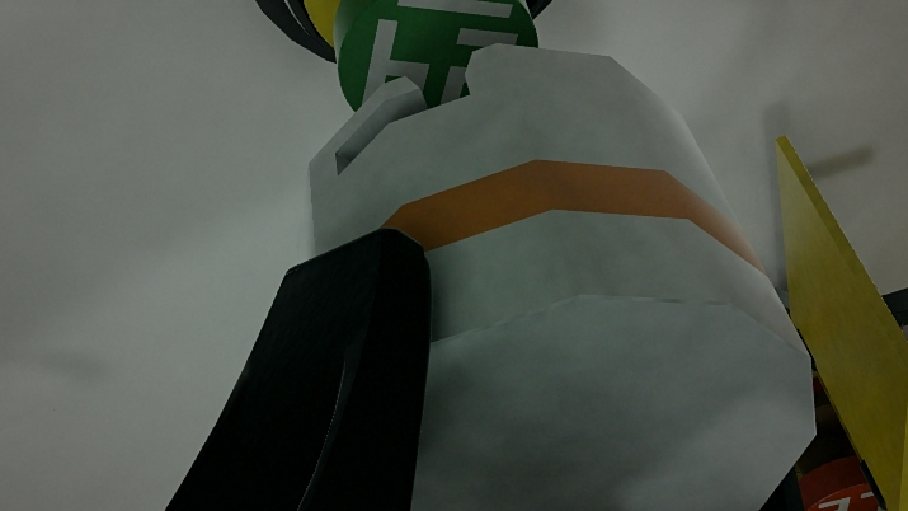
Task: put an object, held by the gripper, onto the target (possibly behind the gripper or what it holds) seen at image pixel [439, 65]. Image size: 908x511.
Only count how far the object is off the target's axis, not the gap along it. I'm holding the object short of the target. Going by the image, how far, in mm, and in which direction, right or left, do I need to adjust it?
2.9 mm, left
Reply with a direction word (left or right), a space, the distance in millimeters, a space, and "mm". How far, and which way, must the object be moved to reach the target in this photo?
left 2.9 mm
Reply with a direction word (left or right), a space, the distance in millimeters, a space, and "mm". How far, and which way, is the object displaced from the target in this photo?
right 2.9 mm
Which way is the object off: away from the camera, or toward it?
away
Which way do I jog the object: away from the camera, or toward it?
toward
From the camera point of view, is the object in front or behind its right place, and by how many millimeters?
Behind, 14.6 mm
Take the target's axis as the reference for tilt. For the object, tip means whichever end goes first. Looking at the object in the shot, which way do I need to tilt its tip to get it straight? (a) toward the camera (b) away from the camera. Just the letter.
a
